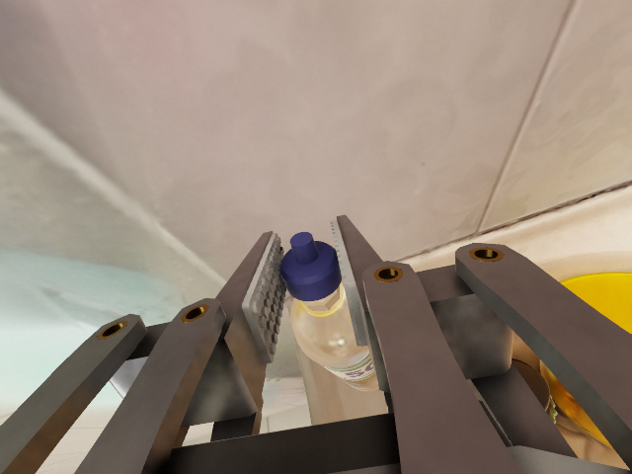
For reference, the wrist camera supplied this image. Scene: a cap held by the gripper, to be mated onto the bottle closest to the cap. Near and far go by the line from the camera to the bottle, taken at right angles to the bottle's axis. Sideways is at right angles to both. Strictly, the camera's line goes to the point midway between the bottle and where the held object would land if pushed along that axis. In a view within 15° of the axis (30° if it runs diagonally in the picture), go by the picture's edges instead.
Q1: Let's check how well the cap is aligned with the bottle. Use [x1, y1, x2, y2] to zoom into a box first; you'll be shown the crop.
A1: [260, 230, 380, 350]
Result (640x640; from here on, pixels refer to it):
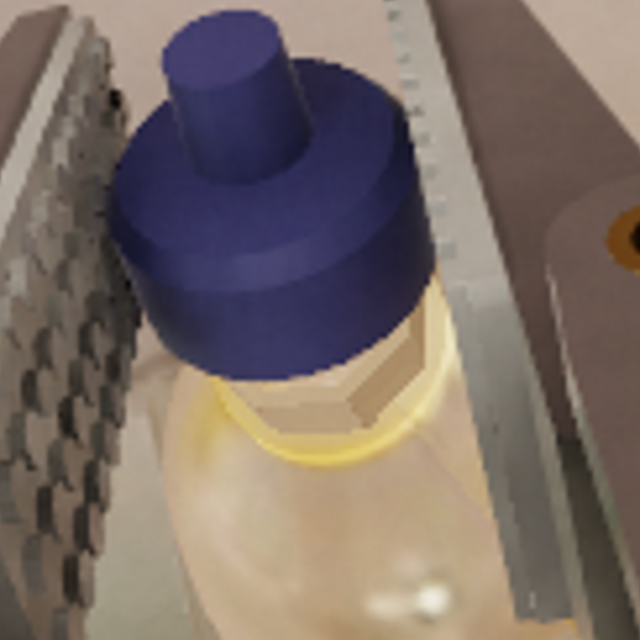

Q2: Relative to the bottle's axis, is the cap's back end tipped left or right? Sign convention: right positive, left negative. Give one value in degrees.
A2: 9.5

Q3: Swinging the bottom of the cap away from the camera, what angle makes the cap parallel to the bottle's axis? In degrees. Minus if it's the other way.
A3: 12.5

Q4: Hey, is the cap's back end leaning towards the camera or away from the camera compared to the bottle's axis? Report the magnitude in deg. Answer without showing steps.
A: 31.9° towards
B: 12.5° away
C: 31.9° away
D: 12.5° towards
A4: B

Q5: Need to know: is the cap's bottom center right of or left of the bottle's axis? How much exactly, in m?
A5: right, 0.0006 m

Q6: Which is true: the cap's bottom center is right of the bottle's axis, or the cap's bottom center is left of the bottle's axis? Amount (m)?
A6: right, 0.0006 m

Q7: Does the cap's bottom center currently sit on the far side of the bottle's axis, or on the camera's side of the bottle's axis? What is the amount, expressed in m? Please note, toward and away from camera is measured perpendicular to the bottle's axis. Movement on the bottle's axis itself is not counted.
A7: far side, 0.0003 m

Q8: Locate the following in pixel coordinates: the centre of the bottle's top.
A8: (305, 299)

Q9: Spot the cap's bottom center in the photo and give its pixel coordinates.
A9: (288, 256)

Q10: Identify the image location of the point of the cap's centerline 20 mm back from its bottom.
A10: (227, 68)

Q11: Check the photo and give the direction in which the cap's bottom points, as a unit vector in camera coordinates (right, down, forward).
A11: [0.22, 0.78, 0.59]

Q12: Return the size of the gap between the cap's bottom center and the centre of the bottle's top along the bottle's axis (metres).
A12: 0.0068 m

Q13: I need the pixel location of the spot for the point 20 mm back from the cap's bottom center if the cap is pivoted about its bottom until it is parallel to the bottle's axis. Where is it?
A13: (209, 126)

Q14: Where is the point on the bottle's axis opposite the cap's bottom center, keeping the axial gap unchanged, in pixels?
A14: (283, 263)

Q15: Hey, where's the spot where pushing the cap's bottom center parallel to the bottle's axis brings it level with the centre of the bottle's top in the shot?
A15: (310, 292)
